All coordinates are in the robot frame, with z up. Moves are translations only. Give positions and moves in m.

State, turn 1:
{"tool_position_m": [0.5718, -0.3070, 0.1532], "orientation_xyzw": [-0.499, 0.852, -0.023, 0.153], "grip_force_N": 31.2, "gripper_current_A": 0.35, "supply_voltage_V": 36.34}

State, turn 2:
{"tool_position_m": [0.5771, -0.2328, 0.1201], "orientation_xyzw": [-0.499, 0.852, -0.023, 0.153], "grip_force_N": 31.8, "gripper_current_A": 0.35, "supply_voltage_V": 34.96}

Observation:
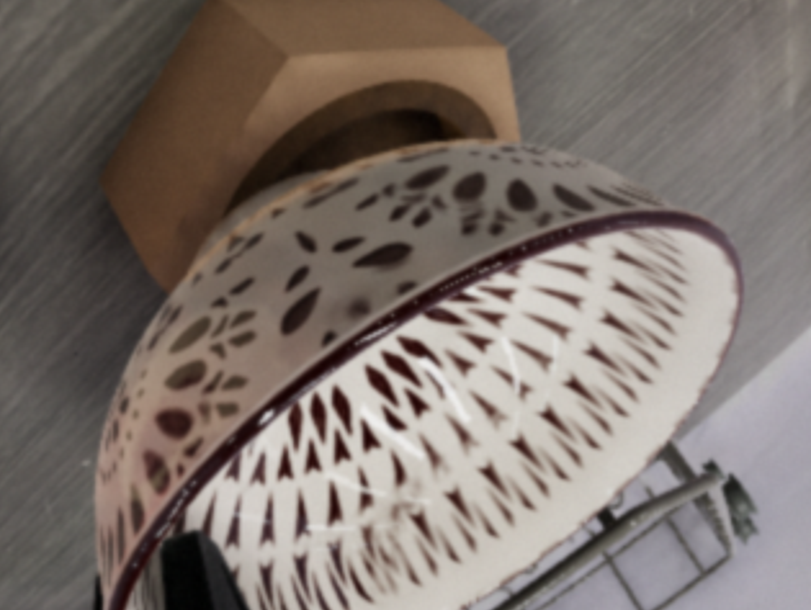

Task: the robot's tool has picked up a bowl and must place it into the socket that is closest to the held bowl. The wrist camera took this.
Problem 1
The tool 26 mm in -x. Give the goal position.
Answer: [0.5511, -0.2328, 0.1201]
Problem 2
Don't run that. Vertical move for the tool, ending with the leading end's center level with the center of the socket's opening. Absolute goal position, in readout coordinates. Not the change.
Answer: [0.5771, -0.2328, 0.1185]
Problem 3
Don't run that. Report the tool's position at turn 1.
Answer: [0.5718, -0.3070, 0.1532]
